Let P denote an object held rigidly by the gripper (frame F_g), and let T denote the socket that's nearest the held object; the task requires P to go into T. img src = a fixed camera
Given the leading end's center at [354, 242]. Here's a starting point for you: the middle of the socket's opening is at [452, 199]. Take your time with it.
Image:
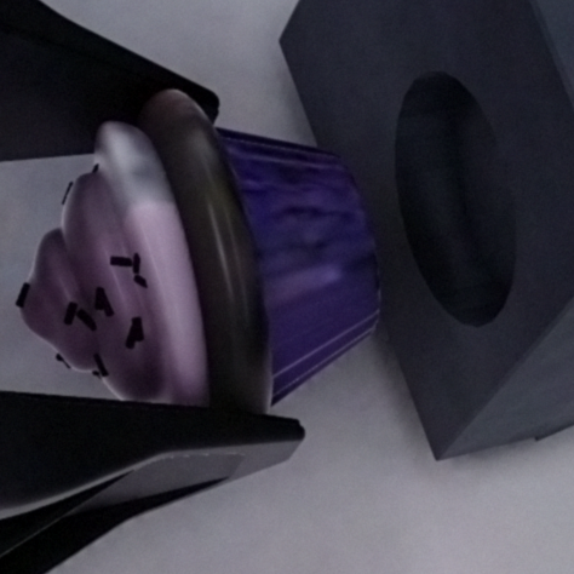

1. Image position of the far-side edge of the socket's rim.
[400, 211]
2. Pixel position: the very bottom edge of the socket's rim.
[478, 327]
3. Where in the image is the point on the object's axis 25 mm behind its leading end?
[198, 275]
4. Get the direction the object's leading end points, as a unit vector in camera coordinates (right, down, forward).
[0.96, -0.21, 0.18]
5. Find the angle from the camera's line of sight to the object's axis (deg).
77
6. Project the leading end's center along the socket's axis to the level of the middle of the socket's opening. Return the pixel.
[466, 218]
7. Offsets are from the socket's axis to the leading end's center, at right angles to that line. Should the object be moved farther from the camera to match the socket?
Yes
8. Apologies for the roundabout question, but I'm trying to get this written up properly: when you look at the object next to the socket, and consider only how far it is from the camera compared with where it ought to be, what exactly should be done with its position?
Move it farther from the camera
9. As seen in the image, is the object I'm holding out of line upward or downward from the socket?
downward
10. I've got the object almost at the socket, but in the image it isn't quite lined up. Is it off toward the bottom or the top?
bottom
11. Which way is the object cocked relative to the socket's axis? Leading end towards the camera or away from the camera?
Towards
